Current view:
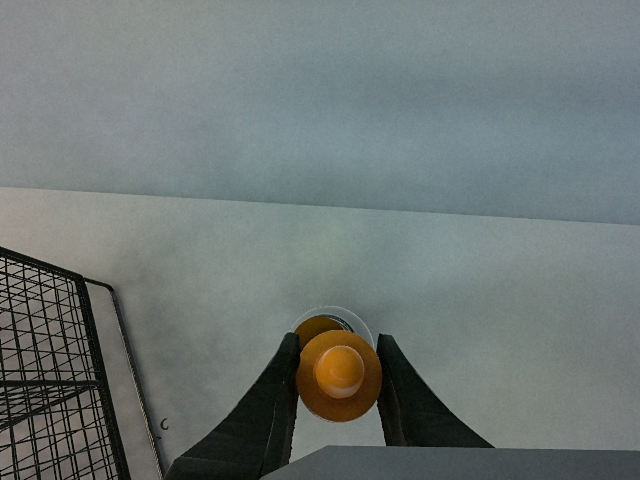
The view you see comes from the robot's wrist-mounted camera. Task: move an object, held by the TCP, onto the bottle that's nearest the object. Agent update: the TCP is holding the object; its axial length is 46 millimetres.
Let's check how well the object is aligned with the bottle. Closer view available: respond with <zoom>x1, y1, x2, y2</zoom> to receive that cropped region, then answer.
<zoom>210, 240, 450, 480</zoom>
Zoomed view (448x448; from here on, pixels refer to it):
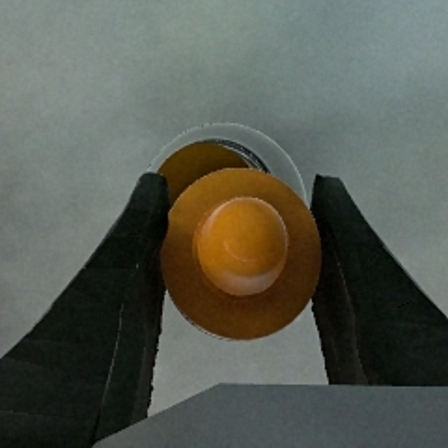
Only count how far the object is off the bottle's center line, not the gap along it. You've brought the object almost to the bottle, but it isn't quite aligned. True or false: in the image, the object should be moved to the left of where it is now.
True
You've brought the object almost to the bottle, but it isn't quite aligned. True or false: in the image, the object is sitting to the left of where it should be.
False
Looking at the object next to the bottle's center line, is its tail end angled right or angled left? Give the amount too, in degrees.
4.9 degrees right
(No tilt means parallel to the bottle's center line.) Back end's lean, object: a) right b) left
a
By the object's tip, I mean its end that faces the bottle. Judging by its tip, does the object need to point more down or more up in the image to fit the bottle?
up
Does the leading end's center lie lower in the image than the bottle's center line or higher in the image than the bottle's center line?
lower
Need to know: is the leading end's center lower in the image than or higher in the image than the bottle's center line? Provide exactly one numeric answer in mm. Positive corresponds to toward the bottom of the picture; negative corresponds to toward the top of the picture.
11.9
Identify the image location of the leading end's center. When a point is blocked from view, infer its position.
(236, 256)
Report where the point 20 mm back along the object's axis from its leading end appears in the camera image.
(242, 249)
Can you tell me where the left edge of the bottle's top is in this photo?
(148, 199)
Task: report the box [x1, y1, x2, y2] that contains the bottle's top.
[149, 142, 259, 259]
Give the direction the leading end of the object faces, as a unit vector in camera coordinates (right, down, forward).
[0.00, 0.42, 0.91]
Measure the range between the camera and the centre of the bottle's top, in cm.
15.7 cm
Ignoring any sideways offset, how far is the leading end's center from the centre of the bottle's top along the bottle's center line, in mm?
Hard to tell from nearly end-on: about 3 to 20 mm. A side view would help.
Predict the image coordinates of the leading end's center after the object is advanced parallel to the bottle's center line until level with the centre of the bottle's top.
(238, 255)
